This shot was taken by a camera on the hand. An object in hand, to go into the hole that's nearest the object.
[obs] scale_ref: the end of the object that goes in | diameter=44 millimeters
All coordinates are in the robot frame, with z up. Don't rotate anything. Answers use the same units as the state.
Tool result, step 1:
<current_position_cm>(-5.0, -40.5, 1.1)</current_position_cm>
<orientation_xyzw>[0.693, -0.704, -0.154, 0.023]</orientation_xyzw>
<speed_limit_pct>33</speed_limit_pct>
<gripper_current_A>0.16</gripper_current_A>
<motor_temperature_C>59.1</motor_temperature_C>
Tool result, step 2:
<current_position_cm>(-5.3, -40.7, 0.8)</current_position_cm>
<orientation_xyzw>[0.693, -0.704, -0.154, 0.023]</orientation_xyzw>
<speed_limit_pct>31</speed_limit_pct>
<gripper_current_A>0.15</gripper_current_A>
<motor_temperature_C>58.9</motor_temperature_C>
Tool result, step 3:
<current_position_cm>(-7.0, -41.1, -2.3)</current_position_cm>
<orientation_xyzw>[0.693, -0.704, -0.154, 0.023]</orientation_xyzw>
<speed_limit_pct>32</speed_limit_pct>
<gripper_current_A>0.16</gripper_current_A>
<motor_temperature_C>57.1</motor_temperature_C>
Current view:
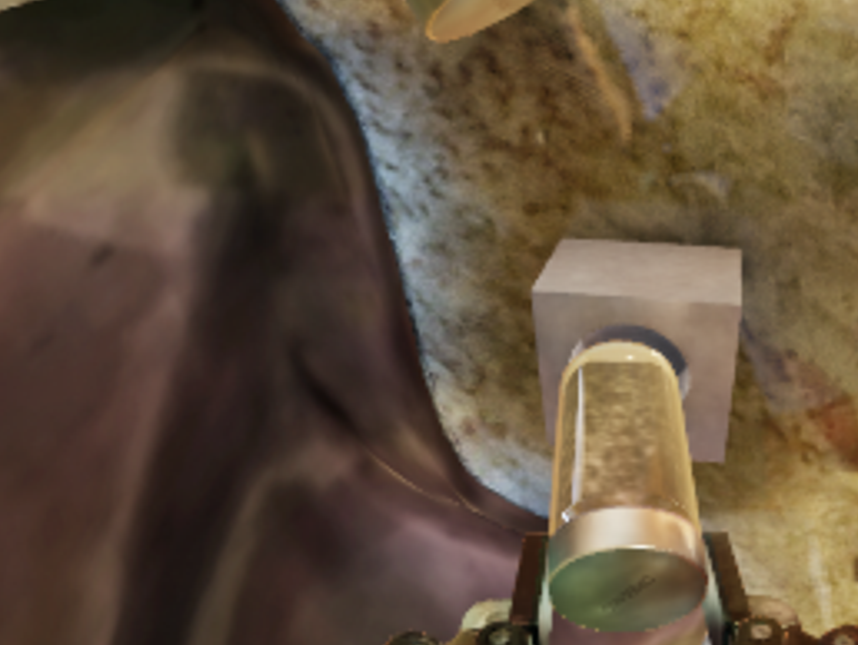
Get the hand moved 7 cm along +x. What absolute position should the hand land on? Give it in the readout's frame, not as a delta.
(0.0, -41.1, -2.3)
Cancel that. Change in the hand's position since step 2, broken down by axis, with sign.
(-1.7, -0.4, -3.1)
